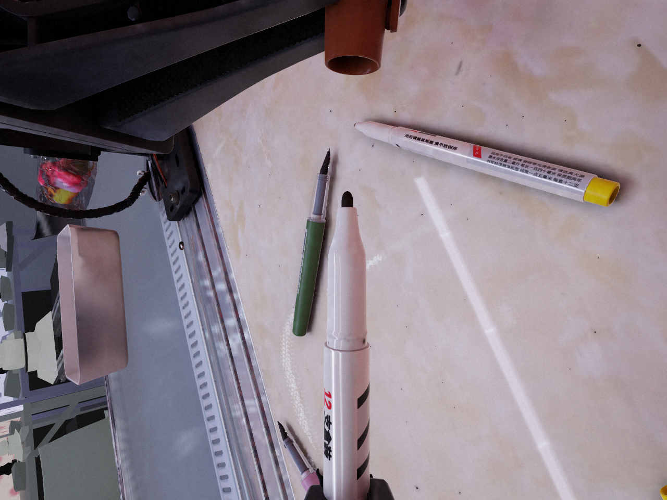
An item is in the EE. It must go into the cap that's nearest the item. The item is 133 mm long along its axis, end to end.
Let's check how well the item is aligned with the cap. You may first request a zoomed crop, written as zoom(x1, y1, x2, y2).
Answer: zoom(180, 0, 590, 410)
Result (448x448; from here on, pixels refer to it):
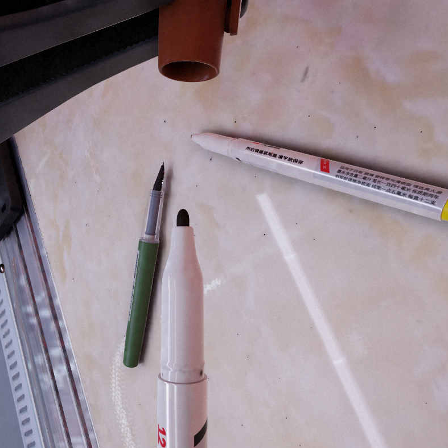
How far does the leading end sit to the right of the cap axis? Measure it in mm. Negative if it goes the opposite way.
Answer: 0
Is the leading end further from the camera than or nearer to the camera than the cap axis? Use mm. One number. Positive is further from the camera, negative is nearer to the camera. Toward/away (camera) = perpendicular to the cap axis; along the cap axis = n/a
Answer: 5
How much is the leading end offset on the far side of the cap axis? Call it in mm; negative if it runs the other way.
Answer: 5
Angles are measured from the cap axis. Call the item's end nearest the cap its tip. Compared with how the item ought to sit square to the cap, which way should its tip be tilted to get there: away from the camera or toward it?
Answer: Toward it
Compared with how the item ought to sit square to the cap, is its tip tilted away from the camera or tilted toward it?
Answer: Away from the camera
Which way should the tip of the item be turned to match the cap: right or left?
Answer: Right
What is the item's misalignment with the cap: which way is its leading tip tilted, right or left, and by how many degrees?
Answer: Left, 3 degrees
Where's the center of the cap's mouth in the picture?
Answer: [188, 72]
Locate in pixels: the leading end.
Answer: [182, 208]
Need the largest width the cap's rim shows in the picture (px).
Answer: 54 px
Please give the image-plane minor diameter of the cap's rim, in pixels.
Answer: 20 px
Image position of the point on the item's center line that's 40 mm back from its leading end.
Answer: [182, 410]
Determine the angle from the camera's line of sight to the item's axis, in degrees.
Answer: 86°
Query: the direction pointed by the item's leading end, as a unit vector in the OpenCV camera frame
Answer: [0.00, -1.00, -0.08]
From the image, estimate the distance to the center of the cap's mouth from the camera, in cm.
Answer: 8.1 cm
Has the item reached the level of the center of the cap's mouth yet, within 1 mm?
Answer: No
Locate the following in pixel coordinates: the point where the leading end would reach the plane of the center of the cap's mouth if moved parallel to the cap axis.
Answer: [190, 82]
